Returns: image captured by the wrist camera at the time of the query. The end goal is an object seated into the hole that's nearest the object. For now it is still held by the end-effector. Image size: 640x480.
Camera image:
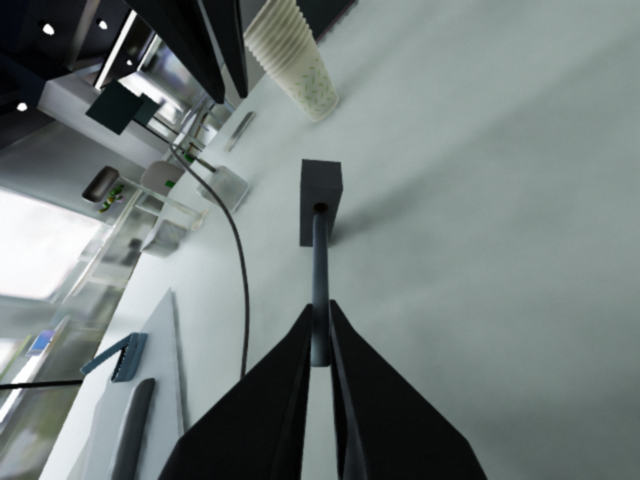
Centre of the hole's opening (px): (320, 207)
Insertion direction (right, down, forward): [0.00, -0.86, 0.52]
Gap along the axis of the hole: 1.7 mm
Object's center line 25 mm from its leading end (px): (320, 245)
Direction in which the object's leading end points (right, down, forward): [0.00, -0.83, 0.56]
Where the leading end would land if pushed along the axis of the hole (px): (320, 215)
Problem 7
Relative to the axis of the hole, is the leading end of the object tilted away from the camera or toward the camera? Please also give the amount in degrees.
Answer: 2.8° away
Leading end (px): (320, 216)
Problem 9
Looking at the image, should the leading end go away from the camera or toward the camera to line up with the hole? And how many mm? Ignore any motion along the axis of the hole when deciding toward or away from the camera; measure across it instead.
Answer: 8.5 mm toward
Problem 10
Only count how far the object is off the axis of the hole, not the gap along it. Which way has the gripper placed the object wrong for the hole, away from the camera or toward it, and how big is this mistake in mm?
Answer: Away from the camera, 8.5 mm.
